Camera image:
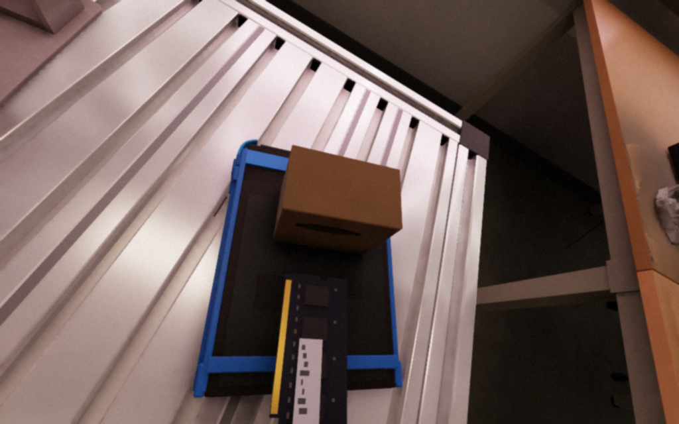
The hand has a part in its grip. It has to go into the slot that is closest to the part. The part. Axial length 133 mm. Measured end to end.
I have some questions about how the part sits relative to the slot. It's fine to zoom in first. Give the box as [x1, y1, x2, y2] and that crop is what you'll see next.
[180, 144, 460, 424]
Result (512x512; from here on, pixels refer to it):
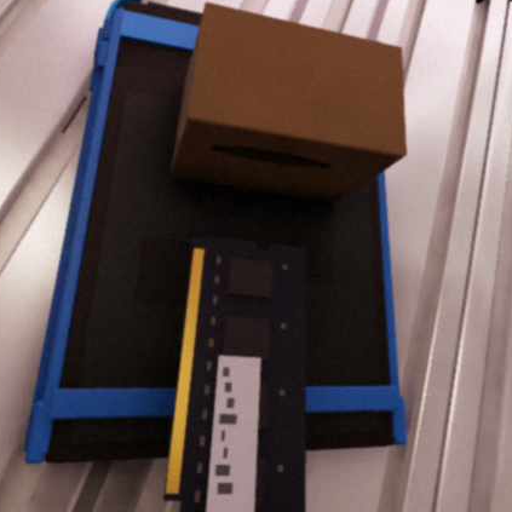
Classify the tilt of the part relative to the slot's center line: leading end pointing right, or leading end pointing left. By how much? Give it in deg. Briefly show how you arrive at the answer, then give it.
Leading end at (251, 242)
50 mm back along its center line: (237, 469)
If it were straight, that would be at (231, 466)
The difference has a component of 6.5 px right
At about 4.59 px/mm, that's 6.5 / 4.59 = 1.4 mm
Its back end leans asin(1.4 / 50) = 2° that way, so its leading end points left
=> 2 degrees left
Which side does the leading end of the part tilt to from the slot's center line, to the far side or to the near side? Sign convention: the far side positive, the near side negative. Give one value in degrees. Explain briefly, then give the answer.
Leading end at (251, 242)
50 mm back along its center line: (237, 469)
If it were straight, that would be at (231, 466)
The difference has a component of 4.5 px to the near side
At about 0.82 px/mm, that's 4.5 / 0.82 = 5.5 mm
Its back end leans asin(5.5 / 50) = 6° that way, so its leading end points to the far side
=> 6
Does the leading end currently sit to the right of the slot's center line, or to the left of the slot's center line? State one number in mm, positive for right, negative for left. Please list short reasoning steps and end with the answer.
Leading end at (251, 242), slot at (272, 157)
Gap along the axis ≈ 25.2 mm
Pushed straight in, it lands at (258, 153)
Its miss has a component of 14.4 px left
Scale that way ≈ 3.49 px/mm
Offset = 14.4 / 3.49 = 4.1 mm
=> -4.1
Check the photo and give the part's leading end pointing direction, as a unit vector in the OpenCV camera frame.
[0.02, -0.85, 0.52]
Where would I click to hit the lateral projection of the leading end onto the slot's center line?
(266, 244)
